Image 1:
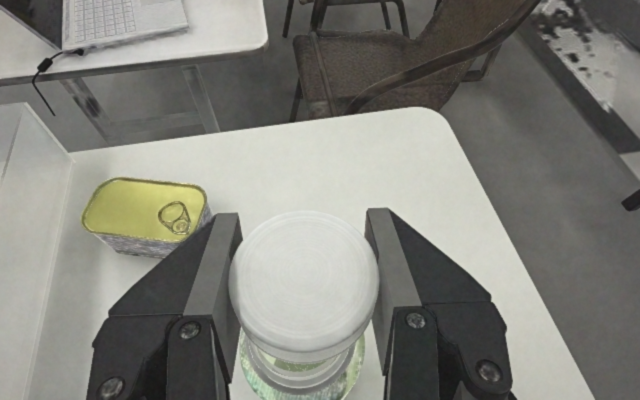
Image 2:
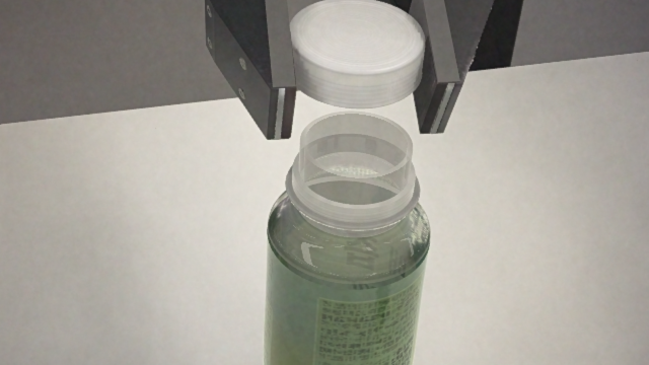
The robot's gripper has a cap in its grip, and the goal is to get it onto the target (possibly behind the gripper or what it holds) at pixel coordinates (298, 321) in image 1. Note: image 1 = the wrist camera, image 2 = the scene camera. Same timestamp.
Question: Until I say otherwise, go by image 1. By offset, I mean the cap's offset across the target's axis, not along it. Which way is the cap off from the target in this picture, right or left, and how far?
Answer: Right, 3.1 mm
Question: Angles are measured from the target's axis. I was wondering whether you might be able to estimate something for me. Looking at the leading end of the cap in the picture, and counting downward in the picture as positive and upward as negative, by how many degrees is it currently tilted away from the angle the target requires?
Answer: +3°
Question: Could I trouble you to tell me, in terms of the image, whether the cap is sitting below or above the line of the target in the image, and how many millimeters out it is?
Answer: Above, 2.2 mm
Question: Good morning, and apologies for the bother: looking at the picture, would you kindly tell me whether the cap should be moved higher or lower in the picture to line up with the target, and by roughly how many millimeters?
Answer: Lower, by 2.2 mm
